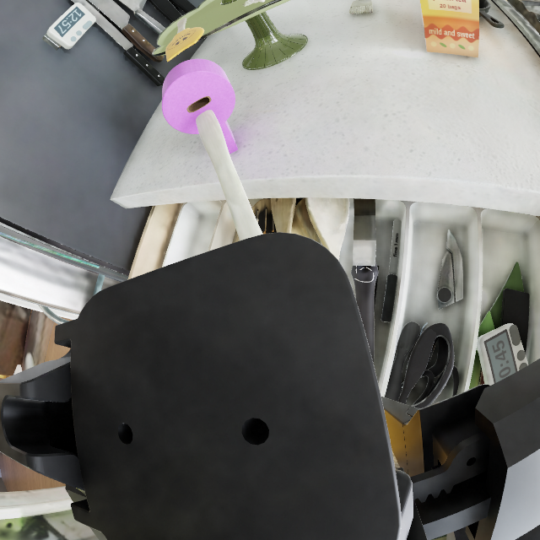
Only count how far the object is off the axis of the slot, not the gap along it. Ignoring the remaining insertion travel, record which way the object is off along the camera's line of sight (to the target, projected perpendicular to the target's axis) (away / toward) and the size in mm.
Away, 3.8 mm
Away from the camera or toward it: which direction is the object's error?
Away from the camera.
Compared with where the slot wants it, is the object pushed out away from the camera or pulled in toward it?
Pushed out
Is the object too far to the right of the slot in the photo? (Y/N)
Y
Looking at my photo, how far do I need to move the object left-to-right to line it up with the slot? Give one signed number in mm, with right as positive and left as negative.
-2.3 mm
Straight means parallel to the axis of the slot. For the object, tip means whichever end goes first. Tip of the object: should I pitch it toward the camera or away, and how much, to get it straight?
Away, 5°
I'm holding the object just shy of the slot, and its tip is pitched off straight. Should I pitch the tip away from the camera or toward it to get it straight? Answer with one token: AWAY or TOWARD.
AWAY
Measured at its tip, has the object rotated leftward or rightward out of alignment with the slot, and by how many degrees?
Leftward, 3°
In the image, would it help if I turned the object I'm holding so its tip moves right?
Yes
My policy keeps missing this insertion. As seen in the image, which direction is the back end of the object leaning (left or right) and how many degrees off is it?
Right, 3 degrees
